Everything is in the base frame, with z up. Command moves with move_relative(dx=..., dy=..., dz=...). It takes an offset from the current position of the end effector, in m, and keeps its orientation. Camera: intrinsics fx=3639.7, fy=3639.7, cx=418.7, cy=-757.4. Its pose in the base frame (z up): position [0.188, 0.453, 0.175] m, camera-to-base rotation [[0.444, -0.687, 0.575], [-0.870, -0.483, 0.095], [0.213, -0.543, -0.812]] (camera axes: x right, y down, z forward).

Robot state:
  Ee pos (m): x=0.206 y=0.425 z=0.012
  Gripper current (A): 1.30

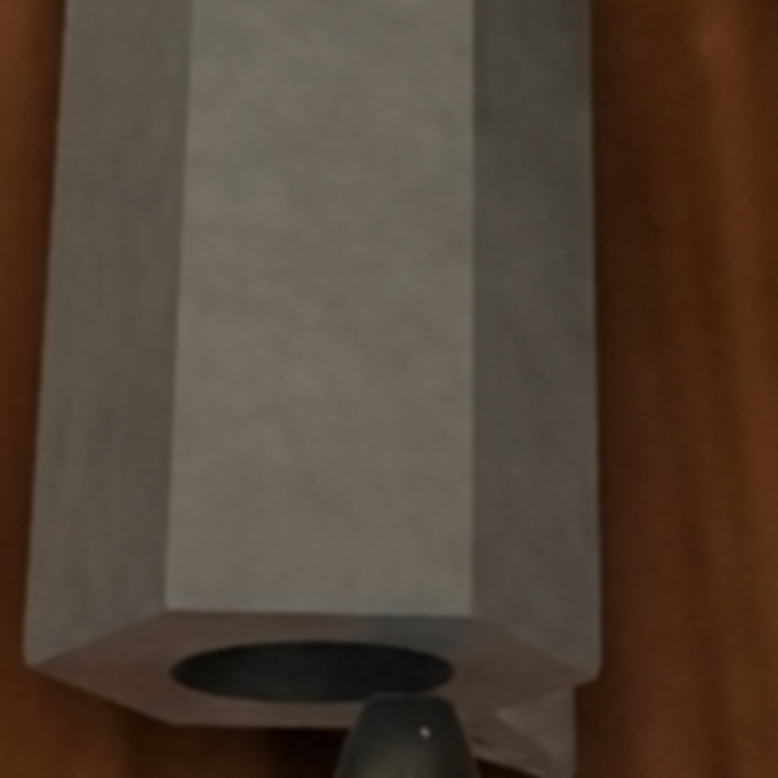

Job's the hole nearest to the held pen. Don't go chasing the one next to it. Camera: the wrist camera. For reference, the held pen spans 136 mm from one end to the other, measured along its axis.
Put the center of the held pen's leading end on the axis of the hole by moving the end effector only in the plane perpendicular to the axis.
move_relative(dx=-0.002, dy=0.003, dz=-0.002)
